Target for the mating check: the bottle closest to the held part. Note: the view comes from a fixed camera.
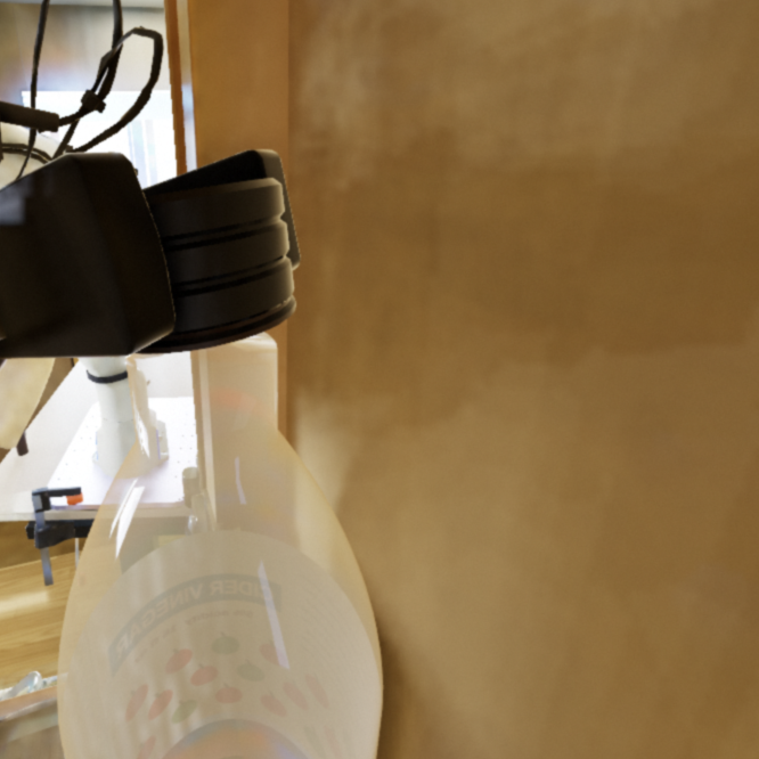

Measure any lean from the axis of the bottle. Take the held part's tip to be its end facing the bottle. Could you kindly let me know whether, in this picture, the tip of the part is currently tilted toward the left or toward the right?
The tip is tilted toward the right.
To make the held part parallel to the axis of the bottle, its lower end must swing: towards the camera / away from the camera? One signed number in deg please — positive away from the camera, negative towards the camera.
5
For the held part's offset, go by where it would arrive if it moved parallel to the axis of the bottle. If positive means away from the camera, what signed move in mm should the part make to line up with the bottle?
+3 mm
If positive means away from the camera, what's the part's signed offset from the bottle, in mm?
-3 mm
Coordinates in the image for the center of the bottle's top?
(202, 348)
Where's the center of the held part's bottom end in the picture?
(199, 317)
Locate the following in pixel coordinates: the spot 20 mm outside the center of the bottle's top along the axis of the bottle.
(194, 228)
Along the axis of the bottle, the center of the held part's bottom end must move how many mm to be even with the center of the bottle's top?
7 mm
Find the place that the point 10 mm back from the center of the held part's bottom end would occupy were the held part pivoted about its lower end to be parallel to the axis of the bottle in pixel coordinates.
(195, 254)
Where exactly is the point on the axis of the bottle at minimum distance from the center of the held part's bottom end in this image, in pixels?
(199, 310)
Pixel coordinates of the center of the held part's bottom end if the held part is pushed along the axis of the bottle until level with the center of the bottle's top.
(202, 356)
